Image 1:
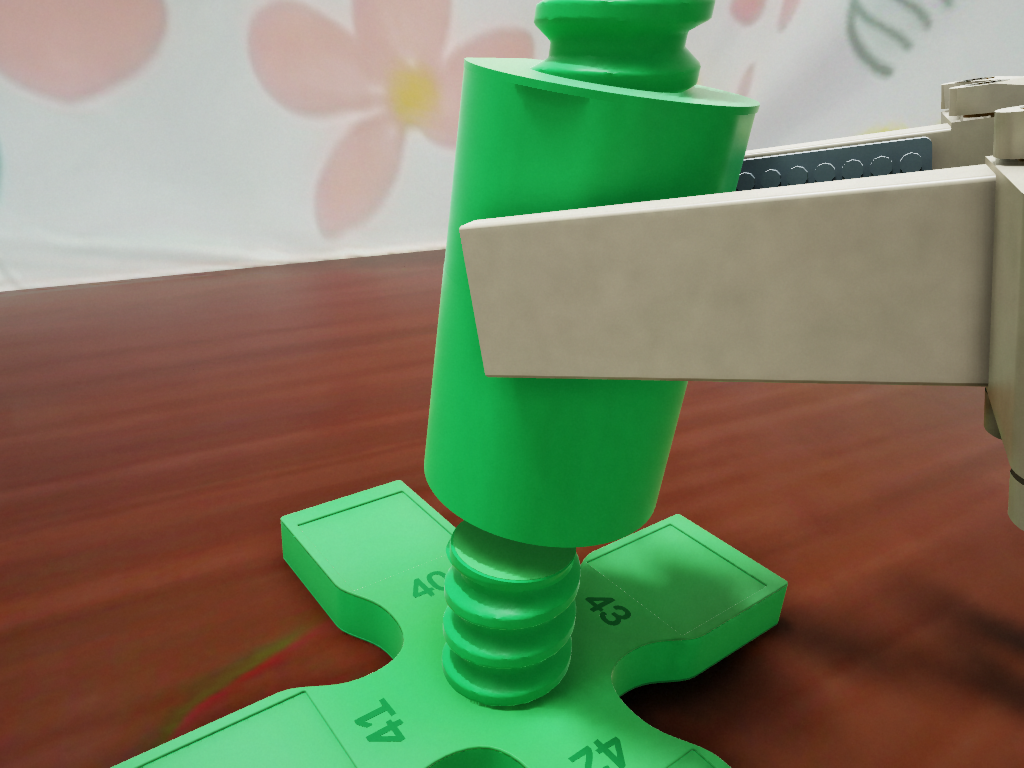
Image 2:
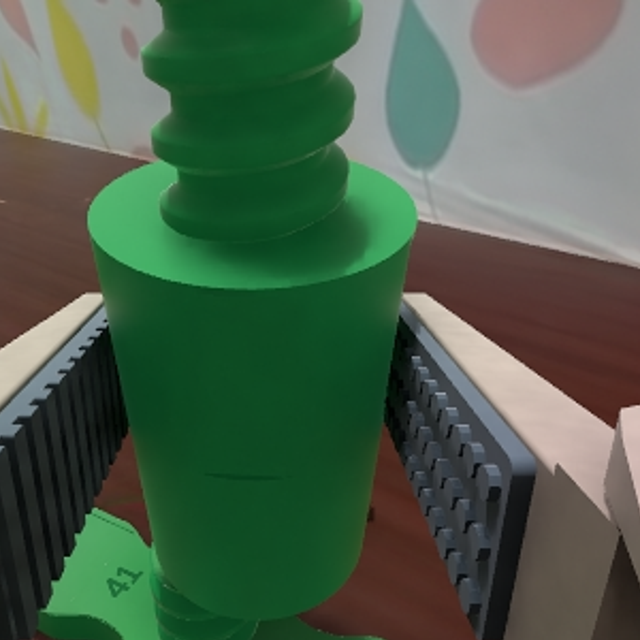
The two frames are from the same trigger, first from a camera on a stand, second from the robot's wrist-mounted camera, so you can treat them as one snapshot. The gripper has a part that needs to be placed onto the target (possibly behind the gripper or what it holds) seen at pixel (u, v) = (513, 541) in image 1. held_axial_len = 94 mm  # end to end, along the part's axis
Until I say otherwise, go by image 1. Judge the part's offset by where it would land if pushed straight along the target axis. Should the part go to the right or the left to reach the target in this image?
The left

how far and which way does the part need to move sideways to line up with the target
3.9 mm left

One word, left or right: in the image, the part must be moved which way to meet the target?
left

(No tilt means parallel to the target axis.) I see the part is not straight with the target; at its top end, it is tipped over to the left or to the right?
It is tipped to the right.

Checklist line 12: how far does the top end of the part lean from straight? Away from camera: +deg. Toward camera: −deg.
-2°

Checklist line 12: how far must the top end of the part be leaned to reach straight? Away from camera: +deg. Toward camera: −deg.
2°

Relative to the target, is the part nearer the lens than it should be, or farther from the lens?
Farther
